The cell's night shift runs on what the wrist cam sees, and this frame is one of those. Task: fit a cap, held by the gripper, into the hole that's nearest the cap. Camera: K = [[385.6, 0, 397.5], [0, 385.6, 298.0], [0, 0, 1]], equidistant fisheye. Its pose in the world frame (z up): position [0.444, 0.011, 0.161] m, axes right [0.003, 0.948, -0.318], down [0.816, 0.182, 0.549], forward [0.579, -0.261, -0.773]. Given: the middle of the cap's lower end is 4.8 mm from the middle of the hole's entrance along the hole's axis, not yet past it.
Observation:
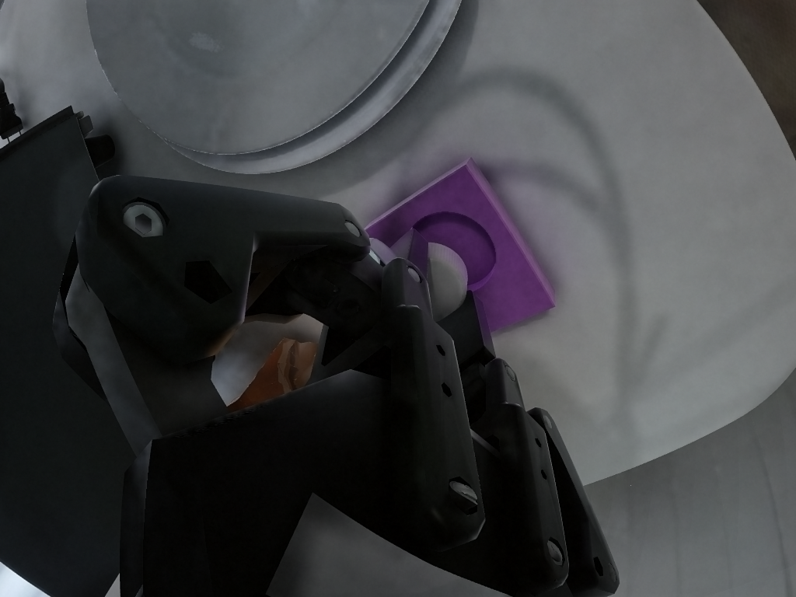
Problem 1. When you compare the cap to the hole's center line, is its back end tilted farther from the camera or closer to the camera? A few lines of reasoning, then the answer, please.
Leading end at (428, 277)
10 mm back along its center line: (426, 292)
If it were straight, that would be at (420, 291)
The difference has a component of 1.9 px closer to the camera
At about 2.32 px/mm, that's 1.9 / 2.32 = 0.8 mm
Its back end leans asin(0.8 / 10) = 5° that way, so its leading end points farther from the camera
=> closer

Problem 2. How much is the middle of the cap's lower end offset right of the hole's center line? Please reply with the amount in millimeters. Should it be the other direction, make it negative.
-3.5

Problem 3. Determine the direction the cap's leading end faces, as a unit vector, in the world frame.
[0.02, -0.21, -0.98]

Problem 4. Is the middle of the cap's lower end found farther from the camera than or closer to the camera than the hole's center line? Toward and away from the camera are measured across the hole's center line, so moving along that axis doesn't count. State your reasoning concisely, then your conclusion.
Leading end at (428, 277), hole at (449, 255)
Gap along the axis ≈ 4.8 mm
Pushed straight in, it lands at (431, 270)
Its miss has a component of 21.7 px farther from the camera
Scale that way ≈ 2.3 px/mm
Offset = 21.7 / 2.3 = 9.4 mm
=> farther

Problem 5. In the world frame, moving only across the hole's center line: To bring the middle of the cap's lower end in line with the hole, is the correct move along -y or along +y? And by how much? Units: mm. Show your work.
Move right ≈ 3.5 mm, along [0.33, 0.95, 0.00]
Move farther from the camera ≈ -9.5 mm, along [0.95, -0.33, 0.00]
y: 3.5 × 0.95 + -9.5 × -0.33 = 6.5 mm
=> 6.5 mm +y

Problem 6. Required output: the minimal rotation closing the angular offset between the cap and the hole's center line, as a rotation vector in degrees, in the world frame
[12, 1, 0]

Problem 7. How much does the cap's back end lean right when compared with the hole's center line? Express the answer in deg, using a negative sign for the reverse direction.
+11

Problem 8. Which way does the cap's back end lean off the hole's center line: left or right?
right

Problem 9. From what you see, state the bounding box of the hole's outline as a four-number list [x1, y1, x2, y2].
[404, 211, 495, 294]

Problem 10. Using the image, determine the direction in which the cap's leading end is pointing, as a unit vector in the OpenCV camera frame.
[0.11, -0.56, 0.82]
